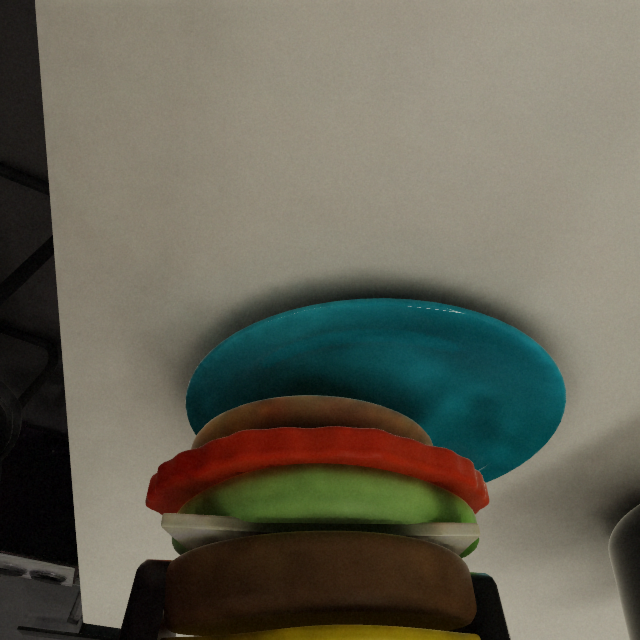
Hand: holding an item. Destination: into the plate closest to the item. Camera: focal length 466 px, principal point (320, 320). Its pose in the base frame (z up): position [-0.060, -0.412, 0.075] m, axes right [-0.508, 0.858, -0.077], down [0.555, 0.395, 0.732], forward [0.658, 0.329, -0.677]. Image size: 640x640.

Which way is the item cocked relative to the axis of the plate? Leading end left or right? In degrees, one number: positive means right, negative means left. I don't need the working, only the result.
-5
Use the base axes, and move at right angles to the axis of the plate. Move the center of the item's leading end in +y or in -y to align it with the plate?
+y
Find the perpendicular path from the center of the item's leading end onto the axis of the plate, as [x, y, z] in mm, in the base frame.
[-5.8, 15.3, 0.0]
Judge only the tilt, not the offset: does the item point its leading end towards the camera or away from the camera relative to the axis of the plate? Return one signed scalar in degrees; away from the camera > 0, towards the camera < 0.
-6
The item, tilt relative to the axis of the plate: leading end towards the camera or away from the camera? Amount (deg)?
towards, 6°
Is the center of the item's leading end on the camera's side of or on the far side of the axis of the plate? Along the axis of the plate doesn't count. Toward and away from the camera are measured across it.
camera's side
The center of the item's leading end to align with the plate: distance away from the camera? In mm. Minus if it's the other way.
+3
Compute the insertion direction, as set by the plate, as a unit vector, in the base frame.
[0.00, 0.00, -1.00]
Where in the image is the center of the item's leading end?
(312, 444)
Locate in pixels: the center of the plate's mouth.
(373, 426)
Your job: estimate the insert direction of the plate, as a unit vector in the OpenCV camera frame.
[0.08, -0.73, 0.68]
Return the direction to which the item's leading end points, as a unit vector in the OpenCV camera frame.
[-0.01, -0.80, 0.59]
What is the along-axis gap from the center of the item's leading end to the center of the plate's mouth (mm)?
8 mm
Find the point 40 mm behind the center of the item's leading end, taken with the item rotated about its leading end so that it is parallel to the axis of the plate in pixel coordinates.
(295, 622)
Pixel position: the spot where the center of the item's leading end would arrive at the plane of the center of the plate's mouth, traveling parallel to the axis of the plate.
(315, 417)
